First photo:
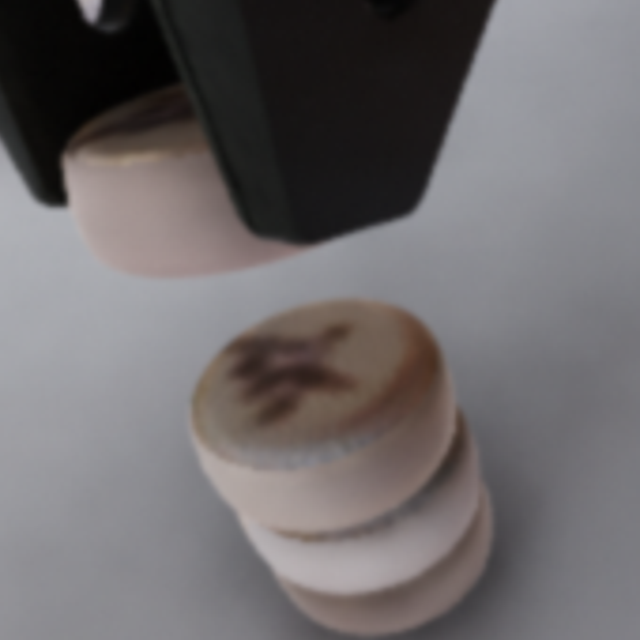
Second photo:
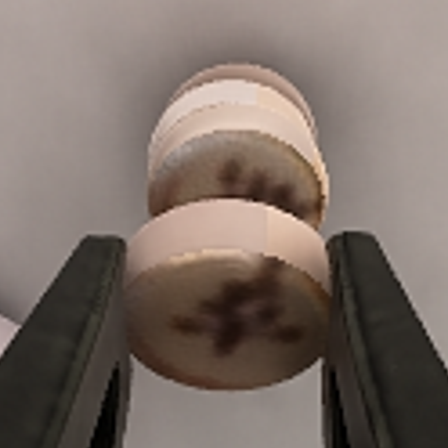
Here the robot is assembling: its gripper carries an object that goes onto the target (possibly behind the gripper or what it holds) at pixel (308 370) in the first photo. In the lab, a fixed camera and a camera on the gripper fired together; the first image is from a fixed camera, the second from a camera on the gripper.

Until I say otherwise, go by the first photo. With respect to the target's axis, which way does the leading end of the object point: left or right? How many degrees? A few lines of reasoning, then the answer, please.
Leading end at (241, 214)
10 mm back along its center line: (217, 100)
If it were straight, that would be at (204, 107)
The difference has a component of 14.5 px right
At about 12.79 px/mm, that's 14.5 / 12.79 = 1.1 mm
Its rear end leans asin(1.1 / 10) = 6° that way, so its leading end points left
Final answer: 6° left

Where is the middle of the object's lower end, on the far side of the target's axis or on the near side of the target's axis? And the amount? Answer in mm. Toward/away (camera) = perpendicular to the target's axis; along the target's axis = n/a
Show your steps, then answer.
The first photo: leading end at (241, 214), target at (308, 370)
The second photo: leading end at (227, 272), target at (236, 207)
Let g be the gap along the axis, d the offset away from the first photo's camera, and s the offset to the right in the first photo
s ≈ -0.9 mm
In the first photo it looks 14.2 mm out along the axis: 0.8 g + 0.6 d = 14.2
In the second photo it looks -0.7 mm across the axis (right is positive): 0.82 d - 0.57 s = -0.7
Solving: g = 18.9 mm, d = -1.5 mm
Final answer: 1.5 mm to the near side
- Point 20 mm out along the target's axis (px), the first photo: (245, 192)
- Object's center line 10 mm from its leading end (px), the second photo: (226, 330)
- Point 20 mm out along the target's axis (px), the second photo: (233, 287)
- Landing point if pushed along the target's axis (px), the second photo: (231, 198)
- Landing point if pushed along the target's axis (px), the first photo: (303, 382)
